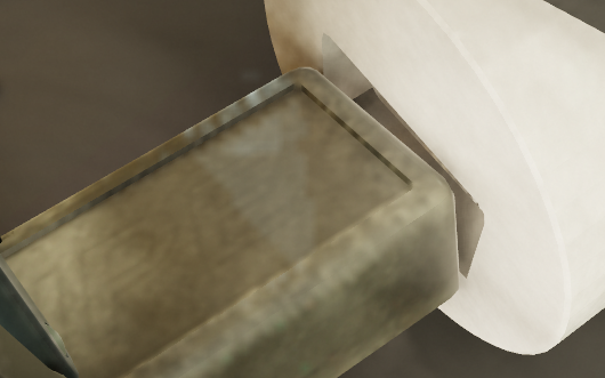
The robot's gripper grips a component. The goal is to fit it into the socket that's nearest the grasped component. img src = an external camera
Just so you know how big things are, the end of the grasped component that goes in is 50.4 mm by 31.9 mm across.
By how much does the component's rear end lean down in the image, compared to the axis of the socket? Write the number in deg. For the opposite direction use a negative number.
-1

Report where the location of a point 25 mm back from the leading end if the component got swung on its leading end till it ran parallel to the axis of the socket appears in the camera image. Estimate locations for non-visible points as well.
(288, 234)

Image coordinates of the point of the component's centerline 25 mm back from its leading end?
(288, 233)

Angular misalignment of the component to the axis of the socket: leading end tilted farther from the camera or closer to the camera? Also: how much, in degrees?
2 degrees farther

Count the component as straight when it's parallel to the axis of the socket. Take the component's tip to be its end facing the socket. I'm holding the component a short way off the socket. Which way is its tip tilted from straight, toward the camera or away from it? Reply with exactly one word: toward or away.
away

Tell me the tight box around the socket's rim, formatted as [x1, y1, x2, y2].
[320, 27, 488, 281]

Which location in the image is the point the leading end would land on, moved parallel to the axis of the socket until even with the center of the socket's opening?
(395, 164)

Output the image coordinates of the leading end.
(387, 170)

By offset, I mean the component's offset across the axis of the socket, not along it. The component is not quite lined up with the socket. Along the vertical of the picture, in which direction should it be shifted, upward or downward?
Upward

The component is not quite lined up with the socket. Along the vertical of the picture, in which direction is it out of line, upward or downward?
Downward

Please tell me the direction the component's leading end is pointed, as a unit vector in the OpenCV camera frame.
[0.80, -0.53, 0.28]

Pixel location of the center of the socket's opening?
(396, 158)

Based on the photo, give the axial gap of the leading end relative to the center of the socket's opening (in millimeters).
2

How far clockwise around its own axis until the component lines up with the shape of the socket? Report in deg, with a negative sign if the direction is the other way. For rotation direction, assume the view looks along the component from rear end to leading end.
16

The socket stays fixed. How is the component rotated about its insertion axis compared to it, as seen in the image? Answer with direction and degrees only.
counterclockwise 16 degrees
